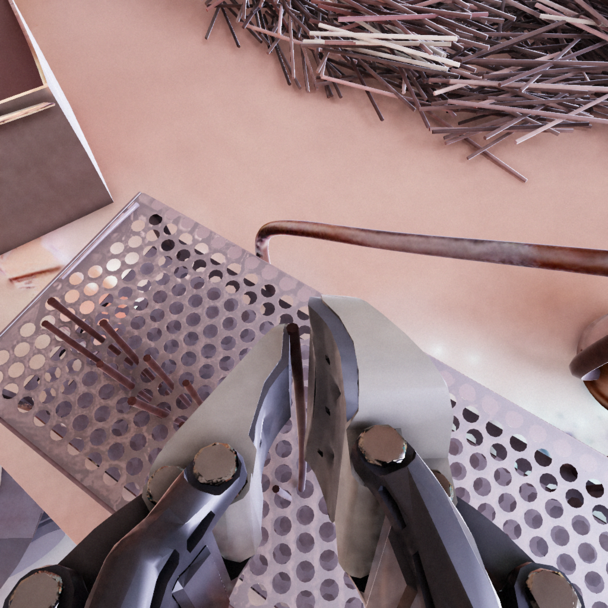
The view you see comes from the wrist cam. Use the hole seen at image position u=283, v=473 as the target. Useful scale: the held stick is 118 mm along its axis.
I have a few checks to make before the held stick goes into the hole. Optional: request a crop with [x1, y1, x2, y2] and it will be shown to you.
[240, 460, 340, 560]
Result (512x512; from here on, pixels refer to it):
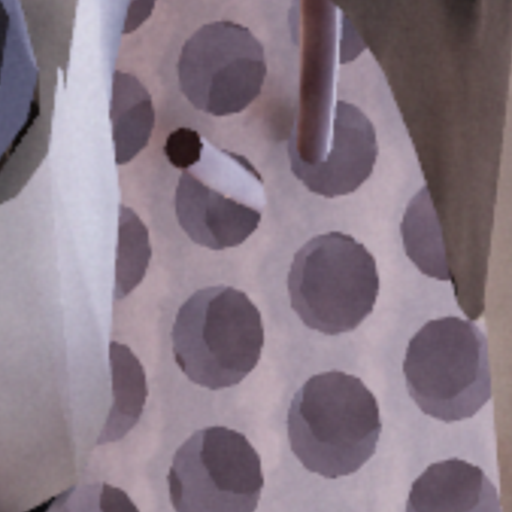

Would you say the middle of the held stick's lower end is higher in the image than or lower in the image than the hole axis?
lower

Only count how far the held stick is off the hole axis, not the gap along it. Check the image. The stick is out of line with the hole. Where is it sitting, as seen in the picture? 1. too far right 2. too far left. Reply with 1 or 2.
1

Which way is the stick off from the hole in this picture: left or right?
right

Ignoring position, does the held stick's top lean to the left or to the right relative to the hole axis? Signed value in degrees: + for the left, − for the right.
0

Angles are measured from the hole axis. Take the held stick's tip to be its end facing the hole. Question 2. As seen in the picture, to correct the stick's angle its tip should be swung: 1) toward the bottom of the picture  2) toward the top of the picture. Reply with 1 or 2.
2

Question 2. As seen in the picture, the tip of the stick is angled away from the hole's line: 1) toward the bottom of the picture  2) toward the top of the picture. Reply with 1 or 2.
1
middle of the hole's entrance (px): [221, 67]
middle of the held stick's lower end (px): [314, 148]
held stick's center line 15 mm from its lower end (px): [310, 85]
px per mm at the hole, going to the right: 11.1
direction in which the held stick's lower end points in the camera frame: [0.01, 0.65, 0.76]

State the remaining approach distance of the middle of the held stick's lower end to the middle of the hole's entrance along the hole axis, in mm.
Hard to tell from nearly end-on: probably 0 to 7 mm. A side view would help.
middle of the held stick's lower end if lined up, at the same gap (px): [219, 64]
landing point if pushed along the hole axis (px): [315, 150]
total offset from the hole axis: 10.9 mm
